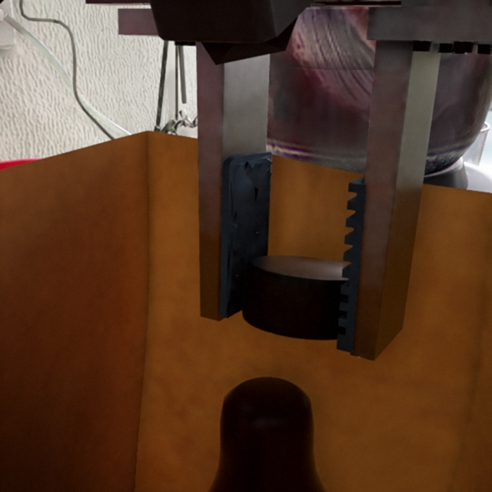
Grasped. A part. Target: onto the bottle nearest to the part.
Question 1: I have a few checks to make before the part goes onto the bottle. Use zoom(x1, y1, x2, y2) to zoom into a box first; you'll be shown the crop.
zoom(180, 210, 430, 460)
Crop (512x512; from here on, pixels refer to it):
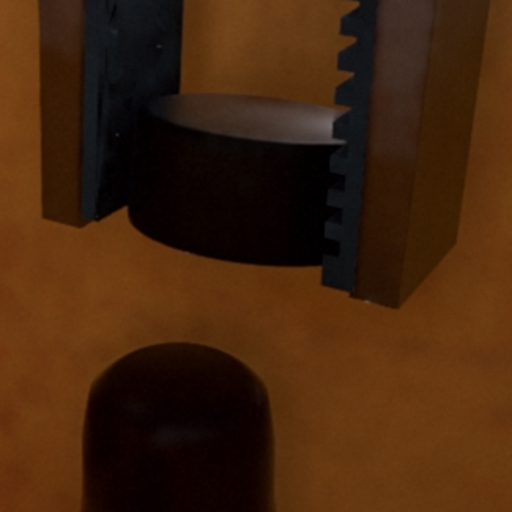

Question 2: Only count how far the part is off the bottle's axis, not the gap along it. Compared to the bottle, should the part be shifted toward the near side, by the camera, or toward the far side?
Toward the far side, 3.8 mm.

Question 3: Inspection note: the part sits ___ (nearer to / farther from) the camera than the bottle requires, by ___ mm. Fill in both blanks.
Nearer to, 3.8 mm

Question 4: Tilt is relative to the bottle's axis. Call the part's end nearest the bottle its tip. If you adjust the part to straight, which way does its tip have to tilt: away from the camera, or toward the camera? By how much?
Away from the camera, 12.2 degrees

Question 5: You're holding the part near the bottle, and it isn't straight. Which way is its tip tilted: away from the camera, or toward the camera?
toward

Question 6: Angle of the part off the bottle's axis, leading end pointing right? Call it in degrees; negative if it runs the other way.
-5.6

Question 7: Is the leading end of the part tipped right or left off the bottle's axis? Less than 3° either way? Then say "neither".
left
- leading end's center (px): (248, 229)
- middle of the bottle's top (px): (177, 377)
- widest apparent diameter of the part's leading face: 246 px
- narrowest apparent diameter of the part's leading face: 67 px
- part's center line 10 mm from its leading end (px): (256, 154)
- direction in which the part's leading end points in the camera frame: [-0.09, 0.98, 0.17]
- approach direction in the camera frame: [0.02, 0.93, 0.37]
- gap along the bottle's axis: 25.3 mm
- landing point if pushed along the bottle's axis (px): (246, 395)
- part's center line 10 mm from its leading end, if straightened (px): (249, 159)
